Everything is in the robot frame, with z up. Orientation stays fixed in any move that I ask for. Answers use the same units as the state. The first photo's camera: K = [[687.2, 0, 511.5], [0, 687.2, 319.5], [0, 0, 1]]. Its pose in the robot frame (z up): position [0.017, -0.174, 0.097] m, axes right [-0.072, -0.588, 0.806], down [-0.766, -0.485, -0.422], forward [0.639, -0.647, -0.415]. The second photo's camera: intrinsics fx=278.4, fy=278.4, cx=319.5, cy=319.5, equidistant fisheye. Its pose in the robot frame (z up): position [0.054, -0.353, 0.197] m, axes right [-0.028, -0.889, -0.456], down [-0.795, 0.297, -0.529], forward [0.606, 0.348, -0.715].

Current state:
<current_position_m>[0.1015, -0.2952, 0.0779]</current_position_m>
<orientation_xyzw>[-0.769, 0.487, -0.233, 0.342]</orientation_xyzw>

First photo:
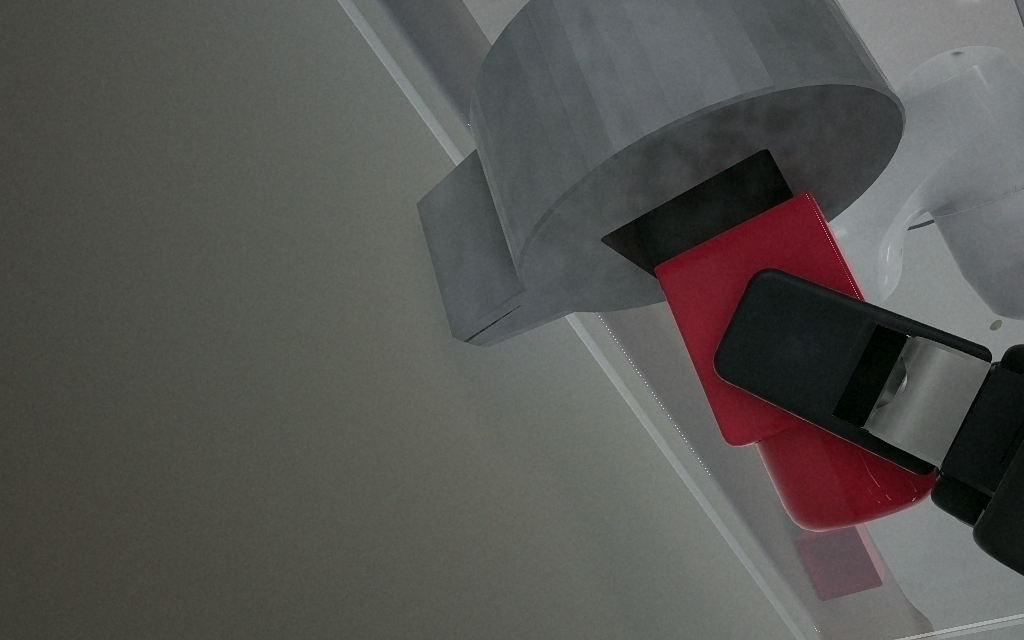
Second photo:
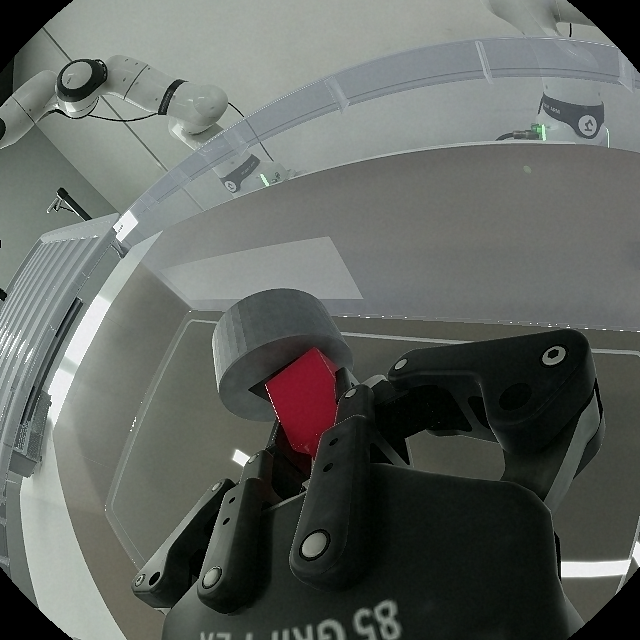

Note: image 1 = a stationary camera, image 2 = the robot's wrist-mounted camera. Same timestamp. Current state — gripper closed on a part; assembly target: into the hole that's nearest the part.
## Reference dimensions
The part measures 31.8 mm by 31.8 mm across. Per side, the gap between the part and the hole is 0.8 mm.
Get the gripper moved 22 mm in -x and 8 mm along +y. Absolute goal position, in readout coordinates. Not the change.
[0.0795, -0.2872, 0.0779]
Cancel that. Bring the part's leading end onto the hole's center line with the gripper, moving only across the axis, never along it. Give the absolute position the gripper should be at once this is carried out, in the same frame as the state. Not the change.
[0.0973, -0.2842, 0.0740]
